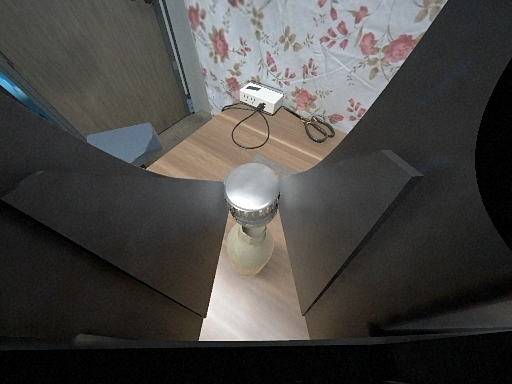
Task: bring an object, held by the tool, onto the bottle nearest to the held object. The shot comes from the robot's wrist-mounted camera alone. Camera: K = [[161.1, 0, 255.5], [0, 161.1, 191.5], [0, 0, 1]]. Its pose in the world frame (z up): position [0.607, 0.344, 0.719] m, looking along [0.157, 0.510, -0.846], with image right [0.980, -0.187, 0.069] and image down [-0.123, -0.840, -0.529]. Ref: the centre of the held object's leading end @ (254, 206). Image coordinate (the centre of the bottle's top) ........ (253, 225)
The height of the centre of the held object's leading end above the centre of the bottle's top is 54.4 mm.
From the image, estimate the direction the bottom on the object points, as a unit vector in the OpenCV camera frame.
[0.05, 0.50, 0.87]
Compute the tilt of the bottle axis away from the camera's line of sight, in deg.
21°
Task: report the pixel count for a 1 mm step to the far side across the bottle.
0.9
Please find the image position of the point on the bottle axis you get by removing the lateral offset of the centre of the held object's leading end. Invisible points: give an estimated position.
(257, 198)
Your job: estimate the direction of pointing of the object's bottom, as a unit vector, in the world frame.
[0.12, 0.01, -0.99]
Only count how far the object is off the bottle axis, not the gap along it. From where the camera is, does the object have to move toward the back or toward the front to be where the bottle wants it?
back
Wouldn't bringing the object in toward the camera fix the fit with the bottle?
No
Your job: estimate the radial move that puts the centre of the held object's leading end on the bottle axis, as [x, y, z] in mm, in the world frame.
[3.3, 5.5, 0.0]
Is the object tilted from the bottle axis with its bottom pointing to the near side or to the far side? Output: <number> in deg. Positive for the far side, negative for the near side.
+3
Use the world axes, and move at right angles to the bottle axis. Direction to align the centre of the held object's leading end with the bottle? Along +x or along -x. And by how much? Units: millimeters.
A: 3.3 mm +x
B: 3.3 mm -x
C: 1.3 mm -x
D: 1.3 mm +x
A
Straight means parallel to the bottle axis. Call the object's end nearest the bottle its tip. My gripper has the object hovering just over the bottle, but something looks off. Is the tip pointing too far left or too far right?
Too far right.
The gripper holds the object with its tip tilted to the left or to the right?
The tip is tilted to the right.
